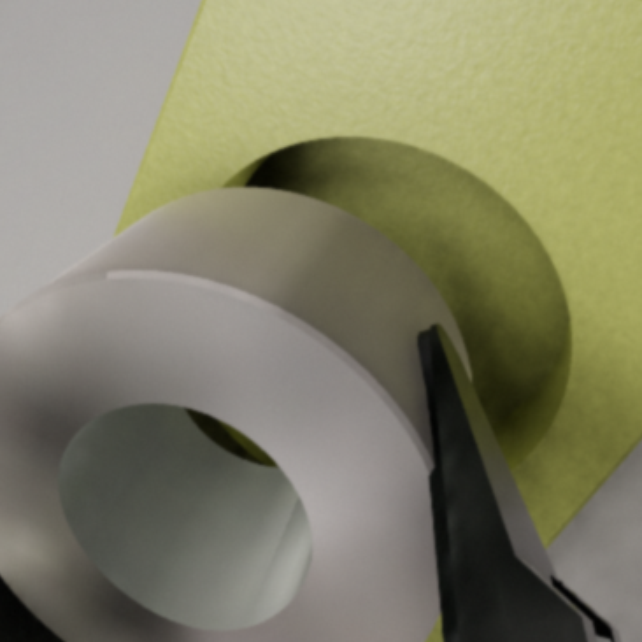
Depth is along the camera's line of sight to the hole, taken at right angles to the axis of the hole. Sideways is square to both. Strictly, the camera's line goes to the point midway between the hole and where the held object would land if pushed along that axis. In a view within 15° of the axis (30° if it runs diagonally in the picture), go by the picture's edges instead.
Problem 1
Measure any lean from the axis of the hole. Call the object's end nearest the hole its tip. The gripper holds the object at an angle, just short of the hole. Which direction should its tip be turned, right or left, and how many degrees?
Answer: Right, 2.9 degrees
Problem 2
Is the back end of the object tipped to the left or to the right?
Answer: right
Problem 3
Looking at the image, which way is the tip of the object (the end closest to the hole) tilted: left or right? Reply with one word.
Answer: left
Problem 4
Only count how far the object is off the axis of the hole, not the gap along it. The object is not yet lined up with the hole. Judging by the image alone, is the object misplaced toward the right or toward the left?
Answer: Toward the left
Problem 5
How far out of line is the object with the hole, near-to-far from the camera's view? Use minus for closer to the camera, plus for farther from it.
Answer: +11 mm
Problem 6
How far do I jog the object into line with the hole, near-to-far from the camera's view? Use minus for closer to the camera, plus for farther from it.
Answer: -11 mm
